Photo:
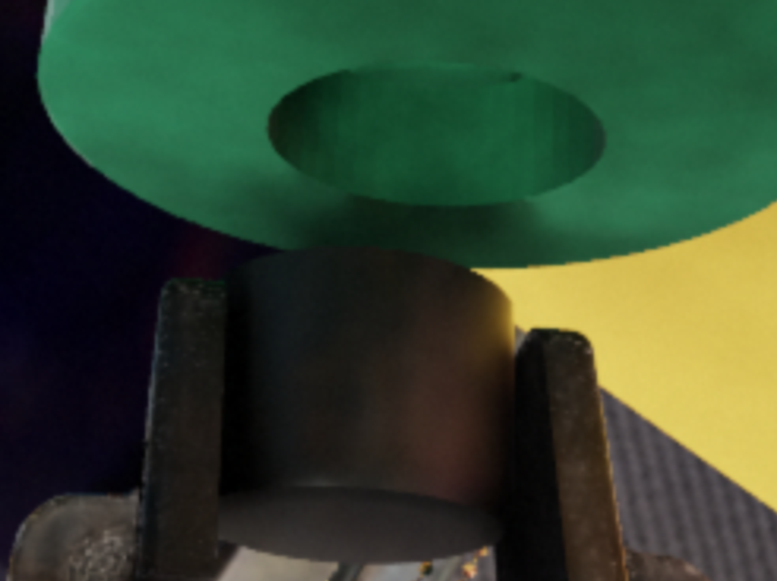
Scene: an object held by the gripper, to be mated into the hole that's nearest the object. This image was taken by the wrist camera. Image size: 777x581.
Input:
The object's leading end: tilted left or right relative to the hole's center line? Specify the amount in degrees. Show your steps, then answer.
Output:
Leading end at x=360, y=311
20 mm back along its center line: x=352, y=469
If it were straight, that would be at x=349, y=473
The difference has a component of 3.9 px right
At about 8.54 px/mm, that's 3.9 / 8.54 = 0.5 mm
Its back end leans asin(0.5 / 20) = 1° that way, so its leading end points left
So: left, 1°
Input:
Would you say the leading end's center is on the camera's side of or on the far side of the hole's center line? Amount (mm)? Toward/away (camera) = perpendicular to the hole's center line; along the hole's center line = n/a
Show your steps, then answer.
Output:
Leading end at x=360, y=311, hole at x=434, y=142
Gap along the axis ≈ 15.6 mm
Pushed straight in, it lands at x=367, y=194
Its miss has a component of 55.5 px away from the camera
Scale that way ≈ 3.34 px/mm
Offset = 55.5 / 3.34 = 16.6 mm
So: far side, 16.6 mm
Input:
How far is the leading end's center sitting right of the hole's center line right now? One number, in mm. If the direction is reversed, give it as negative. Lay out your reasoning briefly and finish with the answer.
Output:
Leading end at x=360, y=311, hole at x=434, y=142
Gap along the axis ≈ 15.6 mm
Pushed straight in, it lands at x=367, y=194
Its miss has a component of 63.5 px left
Scale that way ≈ 8.3 px/mm
Offset = 63.5 / 8.3 = 7.7 mm
So: -7.7
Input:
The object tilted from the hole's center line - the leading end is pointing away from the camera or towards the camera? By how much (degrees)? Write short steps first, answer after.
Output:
If it were straight, the object would be seen about 73° from end-on
It's seen about 67° from end-on
Its back end leans 73 - 67 = 6° towards the camera, so its leading end points away from the camera
So: away, 6°
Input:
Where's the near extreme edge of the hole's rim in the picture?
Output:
x=444, y=61
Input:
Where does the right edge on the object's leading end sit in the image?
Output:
x=513, y=317
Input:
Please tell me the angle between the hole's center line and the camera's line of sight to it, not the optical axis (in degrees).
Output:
65°
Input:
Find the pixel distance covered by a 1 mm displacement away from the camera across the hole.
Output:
3.7
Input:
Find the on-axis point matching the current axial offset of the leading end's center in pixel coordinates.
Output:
x=428, y=270
